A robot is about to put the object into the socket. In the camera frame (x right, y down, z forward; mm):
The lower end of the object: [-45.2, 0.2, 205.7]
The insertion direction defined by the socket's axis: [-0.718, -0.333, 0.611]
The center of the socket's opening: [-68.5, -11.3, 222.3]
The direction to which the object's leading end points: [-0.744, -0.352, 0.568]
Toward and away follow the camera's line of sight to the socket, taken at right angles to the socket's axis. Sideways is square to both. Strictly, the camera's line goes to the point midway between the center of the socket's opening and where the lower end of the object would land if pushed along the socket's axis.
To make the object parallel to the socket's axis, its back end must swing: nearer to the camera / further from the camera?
nearer
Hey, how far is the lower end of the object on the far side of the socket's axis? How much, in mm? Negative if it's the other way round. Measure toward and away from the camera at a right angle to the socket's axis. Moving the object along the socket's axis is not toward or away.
2.7
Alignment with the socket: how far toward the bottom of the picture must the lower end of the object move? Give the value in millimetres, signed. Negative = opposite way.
-0.2
